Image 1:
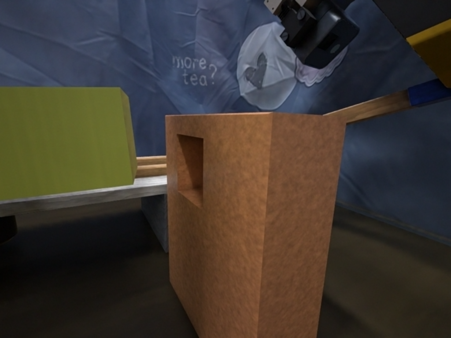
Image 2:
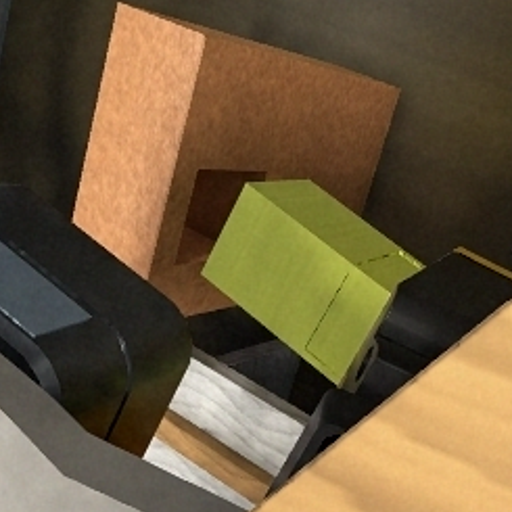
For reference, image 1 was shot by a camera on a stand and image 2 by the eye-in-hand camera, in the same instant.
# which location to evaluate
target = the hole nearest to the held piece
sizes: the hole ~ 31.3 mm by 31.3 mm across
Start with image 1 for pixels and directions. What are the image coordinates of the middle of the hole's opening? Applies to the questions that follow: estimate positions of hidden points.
(188, 168)

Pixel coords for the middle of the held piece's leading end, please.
(130, 135)

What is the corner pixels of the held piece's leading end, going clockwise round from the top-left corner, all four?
(119, 87), (128, 97), (137, 166), (133, 184)

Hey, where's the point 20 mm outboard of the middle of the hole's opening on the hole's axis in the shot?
(145, 172)

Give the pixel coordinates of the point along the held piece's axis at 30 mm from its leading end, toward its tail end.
(31, 141)

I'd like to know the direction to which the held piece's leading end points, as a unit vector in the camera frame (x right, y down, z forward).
[0.95, -0.11, 0.30]

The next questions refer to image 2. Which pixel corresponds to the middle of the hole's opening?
(222, 216)

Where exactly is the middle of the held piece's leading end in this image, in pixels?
(257, 224)

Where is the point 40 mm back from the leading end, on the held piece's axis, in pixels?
(363, 307)

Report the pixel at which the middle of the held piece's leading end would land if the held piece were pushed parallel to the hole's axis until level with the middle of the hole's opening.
(190, 191)

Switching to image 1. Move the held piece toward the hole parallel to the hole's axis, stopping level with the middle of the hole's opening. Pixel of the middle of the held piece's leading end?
(196, 134)

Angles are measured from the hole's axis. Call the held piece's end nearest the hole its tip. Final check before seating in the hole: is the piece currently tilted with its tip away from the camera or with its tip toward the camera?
It is tilted with its tip 13.6° toward the camera.

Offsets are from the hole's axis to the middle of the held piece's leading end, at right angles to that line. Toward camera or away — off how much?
11 mm toward the camera.

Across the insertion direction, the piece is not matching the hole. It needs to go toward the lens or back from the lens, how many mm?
Back from the lens, 11 mm.

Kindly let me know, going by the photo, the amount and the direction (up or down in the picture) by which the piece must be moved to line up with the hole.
Down, 15 mm

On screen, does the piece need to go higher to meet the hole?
No

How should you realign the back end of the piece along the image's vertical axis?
Tilt it up

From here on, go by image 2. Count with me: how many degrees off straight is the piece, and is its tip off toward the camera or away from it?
8.3 degrees, toward the camera.

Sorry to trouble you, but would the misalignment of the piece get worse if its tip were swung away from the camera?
No
